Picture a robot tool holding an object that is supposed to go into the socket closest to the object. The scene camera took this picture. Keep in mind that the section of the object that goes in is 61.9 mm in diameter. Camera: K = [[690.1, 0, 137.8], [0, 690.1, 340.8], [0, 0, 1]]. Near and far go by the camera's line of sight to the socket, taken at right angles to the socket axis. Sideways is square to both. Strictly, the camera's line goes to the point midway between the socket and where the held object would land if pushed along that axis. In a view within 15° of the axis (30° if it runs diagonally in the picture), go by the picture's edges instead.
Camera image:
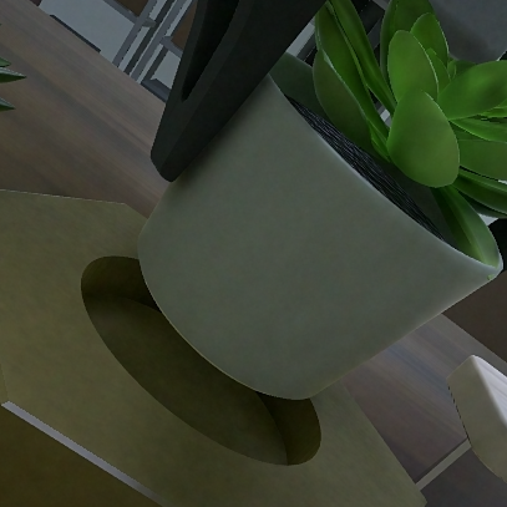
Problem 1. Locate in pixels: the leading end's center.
(230, 307)

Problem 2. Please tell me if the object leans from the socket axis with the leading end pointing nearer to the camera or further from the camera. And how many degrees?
6.4° further

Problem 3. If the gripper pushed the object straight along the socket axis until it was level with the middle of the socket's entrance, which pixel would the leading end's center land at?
(218, 323)

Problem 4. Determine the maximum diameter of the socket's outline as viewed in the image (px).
295

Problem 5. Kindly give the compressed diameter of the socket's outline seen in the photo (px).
117

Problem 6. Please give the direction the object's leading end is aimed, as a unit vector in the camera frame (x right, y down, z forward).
[-0.56, 0.63, 0.54]

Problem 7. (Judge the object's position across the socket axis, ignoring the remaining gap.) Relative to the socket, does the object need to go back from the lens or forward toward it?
Forward toward the lens, 18.9 mm.

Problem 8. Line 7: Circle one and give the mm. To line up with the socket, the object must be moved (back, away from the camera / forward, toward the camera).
Forward, toward the camera, 18.9 mm

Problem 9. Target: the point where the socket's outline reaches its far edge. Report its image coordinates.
(235, 313)

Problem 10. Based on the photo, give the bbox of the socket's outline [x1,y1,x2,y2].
[81, 256, 321, 465]

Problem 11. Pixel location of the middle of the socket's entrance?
(206, 350)

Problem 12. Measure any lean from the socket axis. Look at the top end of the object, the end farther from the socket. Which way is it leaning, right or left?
Right

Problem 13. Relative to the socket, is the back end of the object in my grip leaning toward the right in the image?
Yes

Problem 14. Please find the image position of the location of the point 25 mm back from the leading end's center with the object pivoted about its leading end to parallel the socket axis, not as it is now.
(294, 230)

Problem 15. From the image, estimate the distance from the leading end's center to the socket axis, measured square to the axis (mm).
19.0
